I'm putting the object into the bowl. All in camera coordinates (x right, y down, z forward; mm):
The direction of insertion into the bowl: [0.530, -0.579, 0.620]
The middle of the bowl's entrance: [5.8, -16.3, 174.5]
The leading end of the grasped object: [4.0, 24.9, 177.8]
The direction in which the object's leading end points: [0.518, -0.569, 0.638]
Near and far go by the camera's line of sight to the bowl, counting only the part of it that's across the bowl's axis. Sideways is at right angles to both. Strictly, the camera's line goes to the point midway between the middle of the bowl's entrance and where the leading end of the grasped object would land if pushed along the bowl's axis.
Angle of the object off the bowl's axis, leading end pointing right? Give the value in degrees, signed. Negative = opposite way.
0

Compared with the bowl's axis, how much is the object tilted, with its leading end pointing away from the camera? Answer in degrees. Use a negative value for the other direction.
1

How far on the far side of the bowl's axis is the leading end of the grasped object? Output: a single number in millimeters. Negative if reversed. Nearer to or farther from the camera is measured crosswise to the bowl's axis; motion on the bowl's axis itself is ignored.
23.5

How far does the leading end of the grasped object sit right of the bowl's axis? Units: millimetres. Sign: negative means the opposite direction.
25.4
